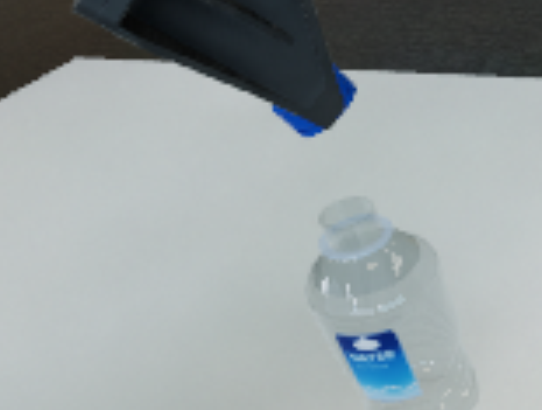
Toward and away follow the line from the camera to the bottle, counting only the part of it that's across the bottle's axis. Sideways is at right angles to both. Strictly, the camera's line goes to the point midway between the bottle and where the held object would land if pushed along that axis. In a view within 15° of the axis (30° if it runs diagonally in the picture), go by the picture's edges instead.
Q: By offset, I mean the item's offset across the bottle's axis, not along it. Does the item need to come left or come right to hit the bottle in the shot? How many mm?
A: Left, 8.8 mm
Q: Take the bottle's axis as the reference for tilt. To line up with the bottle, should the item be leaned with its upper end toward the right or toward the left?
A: Its upper end should be leaned toward the right.
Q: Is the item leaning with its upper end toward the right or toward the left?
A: Its upper end is leaning toward the left.
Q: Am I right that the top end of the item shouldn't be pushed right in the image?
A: No
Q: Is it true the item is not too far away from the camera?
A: No
